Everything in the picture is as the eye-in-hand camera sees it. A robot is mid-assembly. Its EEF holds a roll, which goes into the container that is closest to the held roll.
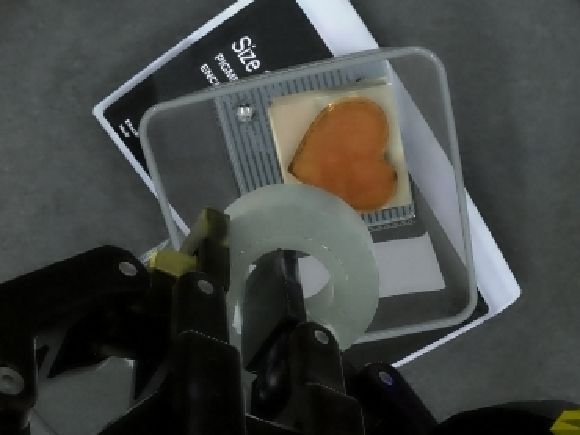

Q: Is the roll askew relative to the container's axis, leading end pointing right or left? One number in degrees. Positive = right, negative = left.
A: 0

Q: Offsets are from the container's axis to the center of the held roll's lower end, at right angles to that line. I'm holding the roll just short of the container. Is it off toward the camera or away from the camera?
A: It's off away from the camera.

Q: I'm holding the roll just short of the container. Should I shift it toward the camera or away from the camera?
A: I should shift it toward the camera.

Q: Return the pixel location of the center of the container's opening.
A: [316, 222]

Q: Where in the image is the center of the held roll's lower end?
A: [290, 263]

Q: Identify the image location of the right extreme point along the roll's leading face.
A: [375, 268]

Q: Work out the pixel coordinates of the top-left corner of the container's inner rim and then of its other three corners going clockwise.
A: [137, 116], [434, 48], [473, 317], [217, 361]

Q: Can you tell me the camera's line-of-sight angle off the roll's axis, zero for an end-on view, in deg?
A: 26°

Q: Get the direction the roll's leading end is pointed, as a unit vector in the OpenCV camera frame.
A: [0.10, -0.37, 0.92]

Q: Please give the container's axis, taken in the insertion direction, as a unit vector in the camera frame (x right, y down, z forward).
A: [0.10, -0.38, 0.92]

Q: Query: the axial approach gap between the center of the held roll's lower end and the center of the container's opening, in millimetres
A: 11.6 mm

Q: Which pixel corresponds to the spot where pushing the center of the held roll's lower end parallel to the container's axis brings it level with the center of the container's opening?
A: [292, 247]
